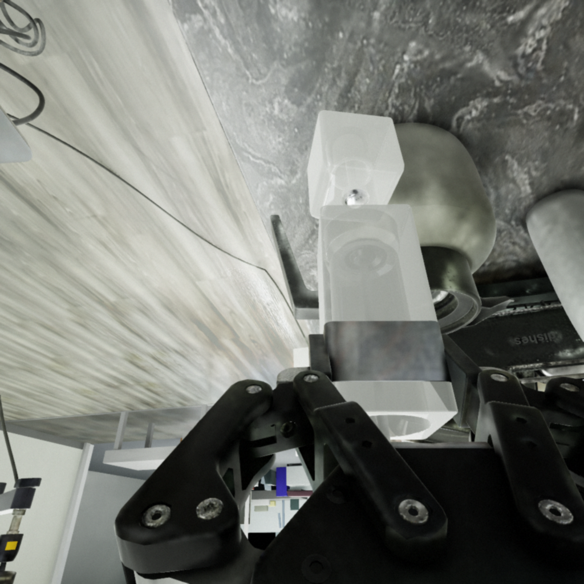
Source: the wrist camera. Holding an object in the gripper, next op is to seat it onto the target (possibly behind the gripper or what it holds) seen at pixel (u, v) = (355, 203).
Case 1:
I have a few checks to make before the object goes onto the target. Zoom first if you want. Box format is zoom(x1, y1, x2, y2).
zoom(280, 170, 450, 340)
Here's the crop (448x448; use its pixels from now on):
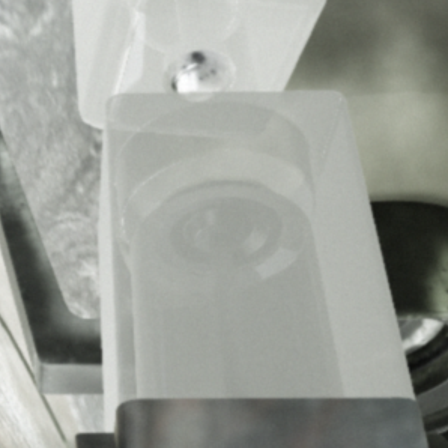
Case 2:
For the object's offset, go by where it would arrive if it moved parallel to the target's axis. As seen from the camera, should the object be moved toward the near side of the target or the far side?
near
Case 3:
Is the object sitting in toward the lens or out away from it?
out
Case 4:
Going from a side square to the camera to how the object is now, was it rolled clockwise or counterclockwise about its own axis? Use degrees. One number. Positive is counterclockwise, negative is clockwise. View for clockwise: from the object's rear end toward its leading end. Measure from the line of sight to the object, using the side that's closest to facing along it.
-12
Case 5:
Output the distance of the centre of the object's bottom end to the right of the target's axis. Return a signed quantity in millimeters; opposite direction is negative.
-0.4
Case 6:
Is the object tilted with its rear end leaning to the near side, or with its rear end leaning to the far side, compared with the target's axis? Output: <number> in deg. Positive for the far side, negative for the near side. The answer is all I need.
-2
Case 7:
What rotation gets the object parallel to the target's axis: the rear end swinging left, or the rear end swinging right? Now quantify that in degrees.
1° right
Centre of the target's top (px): [200, 87]
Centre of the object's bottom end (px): [210, 170]
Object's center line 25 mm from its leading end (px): [222, 265]
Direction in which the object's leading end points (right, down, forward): [0.01, -0.84, 0.55]
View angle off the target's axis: 46°
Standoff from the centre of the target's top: 22.3 mm
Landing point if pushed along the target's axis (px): [199, 94]
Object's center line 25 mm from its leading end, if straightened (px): [225, 267]
